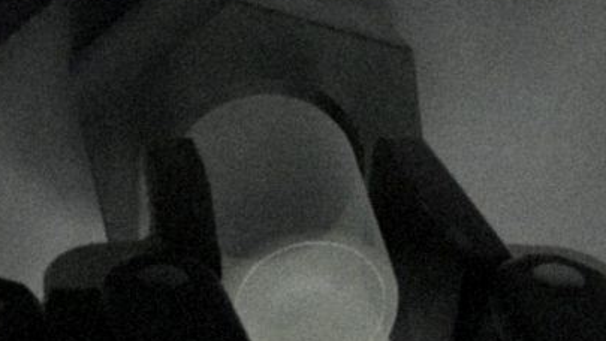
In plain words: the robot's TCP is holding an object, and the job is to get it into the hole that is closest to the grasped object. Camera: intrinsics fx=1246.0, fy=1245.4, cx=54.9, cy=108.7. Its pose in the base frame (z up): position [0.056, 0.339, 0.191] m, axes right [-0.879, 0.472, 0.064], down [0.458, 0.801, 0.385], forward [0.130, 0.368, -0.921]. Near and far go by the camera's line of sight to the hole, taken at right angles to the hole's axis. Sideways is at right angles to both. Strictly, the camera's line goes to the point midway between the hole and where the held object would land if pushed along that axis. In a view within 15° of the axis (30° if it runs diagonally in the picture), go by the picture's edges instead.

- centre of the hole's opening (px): x=262, y=175
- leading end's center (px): x=262, y=179
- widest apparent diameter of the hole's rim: 208 px
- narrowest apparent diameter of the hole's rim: 182 px
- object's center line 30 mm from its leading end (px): x=299, y=288
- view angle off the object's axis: 28°
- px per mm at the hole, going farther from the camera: 5.9
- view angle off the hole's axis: 29°
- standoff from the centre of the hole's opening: 4.7 mm
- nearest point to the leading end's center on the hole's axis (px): x=269, y=189
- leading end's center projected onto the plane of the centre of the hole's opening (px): x=255, y=165
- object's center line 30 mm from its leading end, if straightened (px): x=315, y=286
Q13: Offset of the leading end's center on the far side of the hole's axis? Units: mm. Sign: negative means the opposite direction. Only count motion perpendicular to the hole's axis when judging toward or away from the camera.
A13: -2.1
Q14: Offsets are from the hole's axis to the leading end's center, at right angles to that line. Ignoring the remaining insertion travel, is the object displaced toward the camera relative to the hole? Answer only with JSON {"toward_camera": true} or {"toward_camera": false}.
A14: {"toward_camera": true}
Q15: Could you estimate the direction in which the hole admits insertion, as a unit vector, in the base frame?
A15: [0.00, 0.00, -1.00]
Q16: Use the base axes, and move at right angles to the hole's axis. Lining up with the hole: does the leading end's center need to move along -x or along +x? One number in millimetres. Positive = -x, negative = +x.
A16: 0.2
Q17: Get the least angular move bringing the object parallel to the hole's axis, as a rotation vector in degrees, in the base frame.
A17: [-1, -3, 0]
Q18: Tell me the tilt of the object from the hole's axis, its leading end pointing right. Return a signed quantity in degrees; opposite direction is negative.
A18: 3
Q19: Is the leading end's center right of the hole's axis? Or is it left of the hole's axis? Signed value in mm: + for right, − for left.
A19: -0.2
